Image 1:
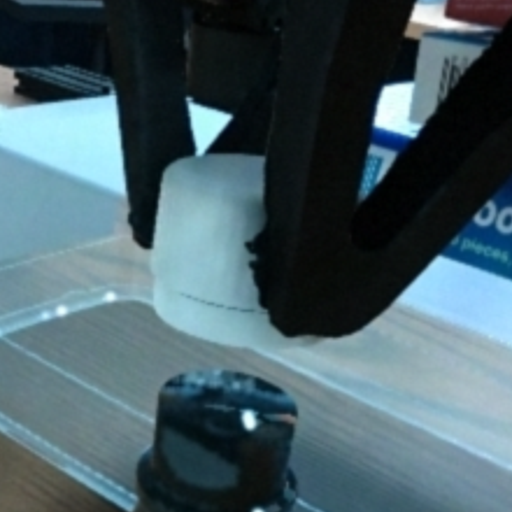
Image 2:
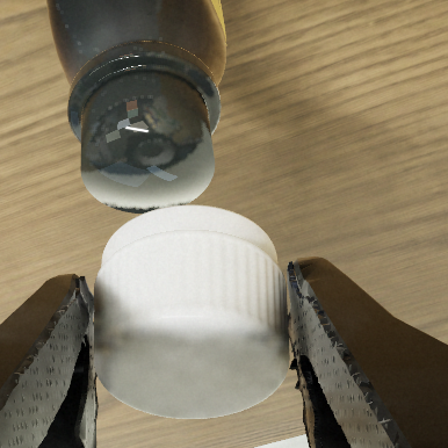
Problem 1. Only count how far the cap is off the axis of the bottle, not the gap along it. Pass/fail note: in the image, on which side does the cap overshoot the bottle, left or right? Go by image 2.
Right
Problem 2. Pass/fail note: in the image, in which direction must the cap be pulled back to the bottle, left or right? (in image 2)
Left
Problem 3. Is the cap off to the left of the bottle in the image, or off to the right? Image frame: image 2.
It's off to the right.
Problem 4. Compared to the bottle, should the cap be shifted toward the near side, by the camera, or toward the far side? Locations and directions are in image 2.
Toward the near side, 3 mm.
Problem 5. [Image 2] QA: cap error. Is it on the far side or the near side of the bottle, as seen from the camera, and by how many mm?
Far side, 3 mm
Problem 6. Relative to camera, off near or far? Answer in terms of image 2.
Far
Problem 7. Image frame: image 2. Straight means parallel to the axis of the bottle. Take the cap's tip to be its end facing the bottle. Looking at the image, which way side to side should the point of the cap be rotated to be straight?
Left
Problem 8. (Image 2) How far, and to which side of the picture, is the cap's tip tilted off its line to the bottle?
3° to the right
